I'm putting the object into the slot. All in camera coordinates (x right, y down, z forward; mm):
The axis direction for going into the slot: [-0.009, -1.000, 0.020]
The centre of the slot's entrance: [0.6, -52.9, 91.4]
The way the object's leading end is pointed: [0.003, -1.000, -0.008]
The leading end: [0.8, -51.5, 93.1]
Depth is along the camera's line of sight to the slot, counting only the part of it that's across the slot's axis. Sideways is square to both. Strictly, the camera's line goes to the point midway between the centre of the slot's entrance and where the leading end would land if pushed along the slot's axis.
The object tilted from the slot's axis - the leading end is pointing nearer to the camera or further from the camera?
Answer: Nearer

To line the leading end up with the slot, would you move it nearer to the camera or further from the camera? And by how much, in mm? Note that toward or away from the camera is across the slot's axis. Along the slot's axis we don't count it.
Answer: 1.7 mm nearer

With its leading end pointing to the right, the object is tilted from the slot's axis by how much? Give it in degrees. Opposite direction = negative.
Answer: 1

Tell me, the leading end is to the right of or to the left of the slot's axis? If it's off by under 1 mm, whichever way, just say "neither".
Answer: neither
